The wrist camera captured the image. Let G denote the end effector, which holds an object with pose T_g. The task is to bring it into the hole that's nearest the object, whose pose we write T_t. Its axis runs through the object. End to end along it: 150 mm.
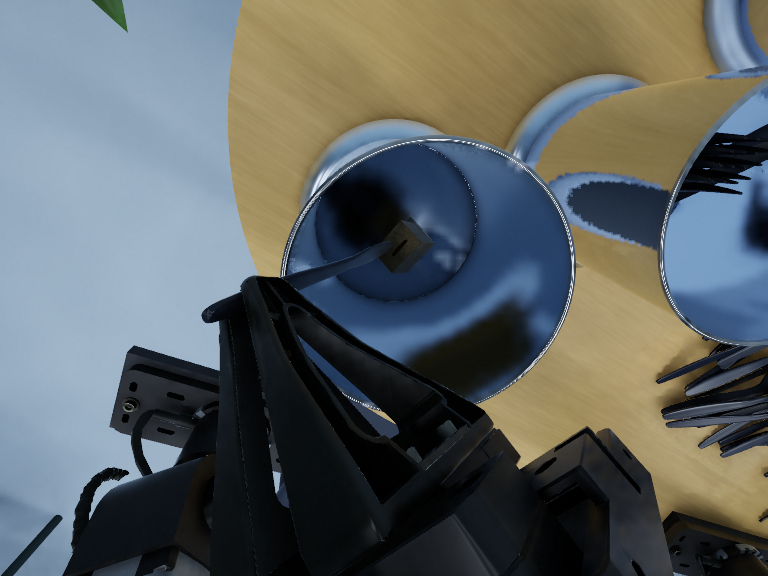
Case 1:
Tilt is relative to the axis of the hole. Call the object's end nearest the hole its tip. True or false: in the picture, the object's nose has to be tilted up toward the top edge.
False
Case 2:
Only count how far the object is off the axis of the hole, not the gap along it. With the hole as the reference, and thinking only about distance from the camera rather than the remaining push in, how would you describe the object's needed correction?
Closer to the camera
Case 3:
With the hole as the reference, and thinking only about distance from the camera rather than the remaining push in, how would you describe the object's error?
Further from the camera than the target
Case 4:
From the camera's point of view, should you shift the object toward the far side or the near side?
The near side
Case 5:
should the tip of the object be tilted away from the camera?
no
